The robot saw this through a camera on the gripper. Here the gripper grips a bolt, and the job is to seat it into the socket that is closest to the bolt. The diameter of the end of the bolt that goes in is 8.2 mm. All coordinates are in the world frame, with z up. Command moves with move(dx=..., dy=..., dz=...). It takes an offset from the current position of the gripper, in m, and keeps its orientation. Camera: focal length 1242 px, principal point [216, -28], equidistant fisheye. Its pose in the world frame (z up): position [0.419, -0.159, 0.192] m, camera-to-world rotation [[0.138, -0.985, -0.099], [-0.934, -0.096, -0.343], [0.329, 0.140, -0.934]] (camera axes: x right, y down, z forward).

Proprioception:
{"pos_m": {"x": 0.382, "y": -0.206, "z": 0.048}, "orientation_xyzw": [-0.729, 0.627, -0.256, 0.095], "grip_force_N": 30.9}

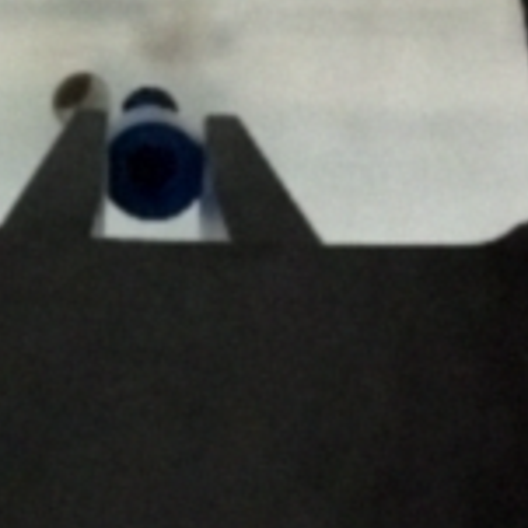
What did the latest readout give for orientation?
[-0.729, 0.627, -0.256, 0.095]
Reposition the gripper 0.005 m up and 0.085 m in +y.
move(dx=0.000, dy=0.085, dz=0.005)
